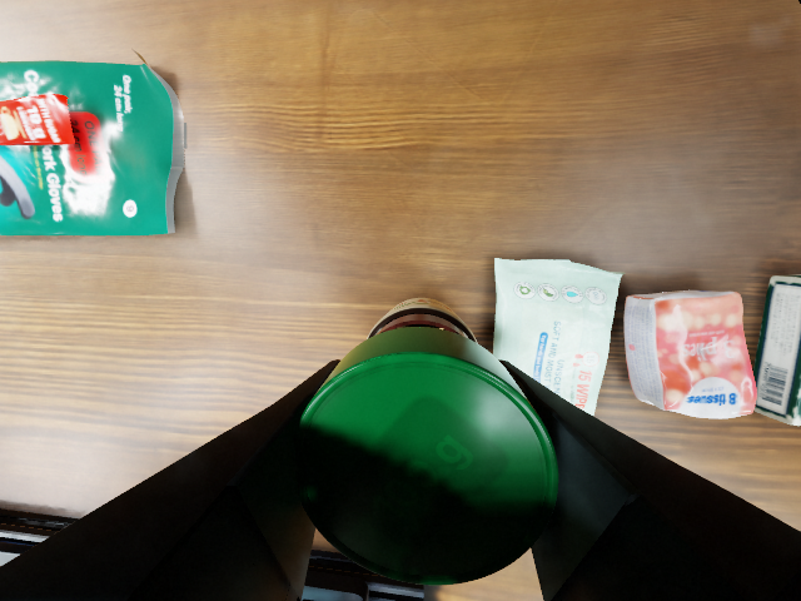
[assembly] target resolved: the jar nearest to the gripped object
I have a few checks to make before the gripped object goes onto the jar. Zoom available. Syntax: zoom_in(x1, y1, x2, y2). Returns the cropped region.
zoom_in(320, 301, 620, 601)
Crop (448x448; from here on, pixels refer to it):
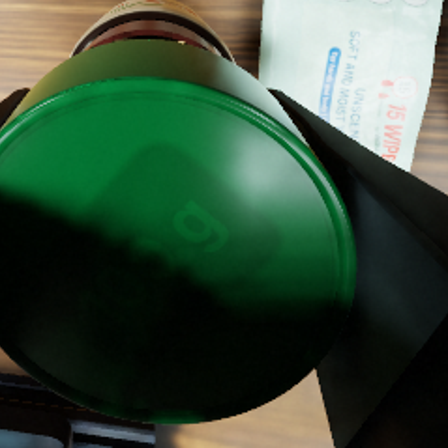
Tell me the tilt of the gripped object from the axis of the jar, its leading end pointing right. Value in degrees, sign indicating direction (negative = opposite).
-1
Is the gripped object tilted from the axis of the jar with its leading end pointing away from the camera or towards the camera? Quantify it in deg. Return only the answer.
4 deg towards
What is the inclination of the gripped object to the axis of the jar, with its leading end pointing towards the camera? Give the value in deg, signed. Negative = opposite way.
4
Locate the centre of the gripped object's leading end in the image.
(148,184)
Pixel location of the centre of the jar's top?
(148,124)
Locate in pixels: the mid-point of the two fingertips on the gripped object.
(145,109)
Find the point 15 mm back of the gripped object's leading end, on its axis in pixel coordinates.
(146,240)
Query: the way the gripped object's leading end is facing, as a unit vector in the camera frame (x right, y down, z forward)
[0.10, -0.16, 0.98]
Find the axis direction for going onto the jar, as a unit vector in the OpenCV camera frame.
[0.10, -0.10, 0.99]
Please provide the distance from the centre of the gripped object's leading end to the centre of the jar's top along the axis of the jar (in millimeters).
29.5
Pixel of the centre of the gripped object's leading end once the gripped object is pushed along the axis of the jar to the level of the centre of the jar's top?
(150,125)
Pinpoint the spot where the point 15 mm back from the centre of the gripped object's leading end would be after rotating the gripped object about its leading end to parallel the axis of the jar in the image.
(146,235)
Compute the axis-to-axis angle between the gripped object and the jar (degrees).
4
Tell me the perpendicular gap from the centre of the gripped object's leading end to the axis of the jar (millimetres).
0.7
